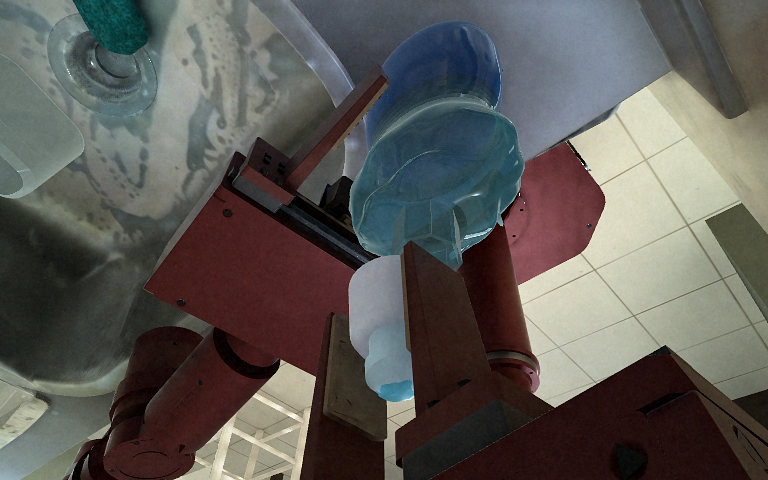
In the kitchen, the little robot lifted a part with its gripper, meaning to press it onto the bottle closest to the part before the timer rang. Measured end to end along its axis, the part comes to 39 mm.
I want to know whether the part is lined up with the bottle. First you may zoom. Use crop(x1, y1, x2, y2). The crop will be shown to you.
crop(280, 160, 540, 420)
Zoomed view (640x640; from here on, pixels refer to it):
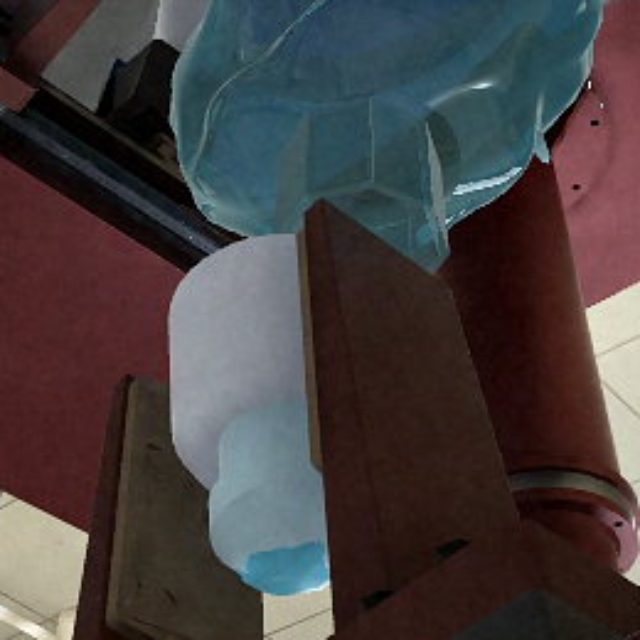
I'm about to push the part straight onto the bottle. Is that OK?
No. Swing the part's rear end 7.1° left, pivoting on its leading end. Move the part 11.6 mm right and 2.7 mm to the near side. Then guide it straight on.
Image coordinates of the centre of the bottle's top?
(361, 247)
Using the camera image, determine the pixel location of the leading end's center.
(278, 317)
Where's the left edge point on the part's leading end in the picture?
(168, 323)
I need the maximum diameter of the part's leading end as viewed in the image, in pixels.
219 px
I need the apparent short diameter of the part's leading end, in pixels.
156 px
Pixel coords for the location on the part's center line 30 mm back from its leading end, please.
(299, 492)
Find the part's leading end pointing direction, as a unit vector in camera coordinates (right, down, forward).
[-0.07, -0.63, 0.78]
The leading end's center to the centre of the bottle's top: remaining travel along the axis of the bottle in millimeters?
11.8 mm
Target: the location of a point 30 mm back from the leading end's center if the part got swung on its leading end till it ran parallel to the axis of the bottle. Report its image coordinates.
(268, 496)
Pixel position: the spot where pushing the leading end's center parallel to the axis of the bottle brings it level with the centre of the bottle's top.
(282, 259)
